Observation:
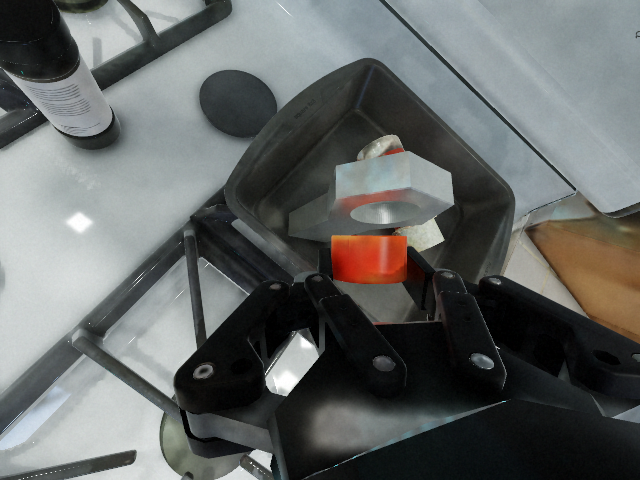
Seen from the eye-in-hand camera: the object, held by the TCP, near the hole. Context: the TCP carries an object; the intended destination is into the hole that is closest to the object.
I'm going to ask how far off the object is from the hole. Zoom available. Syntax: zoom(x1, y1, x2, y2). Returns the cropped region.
zoom(250, 150, 430, 330)
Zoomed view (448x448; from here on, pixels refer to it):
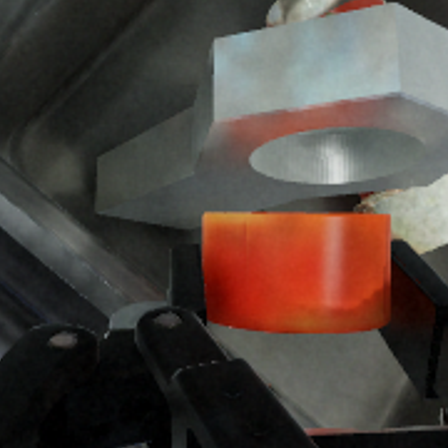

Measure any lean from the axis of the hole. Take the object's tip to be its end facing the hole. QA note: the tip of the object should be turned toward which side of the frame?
Left

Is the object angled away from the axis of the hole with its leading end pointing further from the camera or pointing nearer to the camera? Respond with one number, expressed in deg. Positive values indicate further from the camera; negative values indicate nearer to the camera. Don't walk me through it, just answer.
-14

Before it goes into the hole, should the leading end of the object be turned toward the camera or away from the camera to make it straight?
away

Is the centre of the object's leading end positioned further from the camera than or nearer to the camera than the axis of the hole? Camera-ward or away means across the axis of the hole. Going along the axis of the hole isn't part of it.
nearer
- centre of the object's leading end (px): [295, 213]
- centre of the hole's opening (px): [335, 158]
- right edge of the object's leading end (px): [390, 213]
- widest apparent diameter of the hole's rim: 176 px
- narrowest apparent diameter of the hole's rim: 56 px
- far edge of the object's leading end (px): [298, 213]
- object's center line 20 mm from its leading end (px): [294, 298]
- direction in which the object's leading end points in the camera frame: [0.01, -1.00, -0.02]
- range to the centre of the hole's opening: 18.2 cm

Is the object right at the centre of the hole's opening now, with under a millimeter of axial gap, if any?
no
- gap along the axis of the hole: 0.018 m
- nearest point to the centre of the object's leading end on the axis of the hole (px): [338, 227]
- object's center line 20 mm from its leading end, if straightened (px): [297, 298]
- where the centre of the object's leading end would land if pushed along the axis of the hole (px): [293, 139]
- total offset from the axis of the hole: 0.018 m
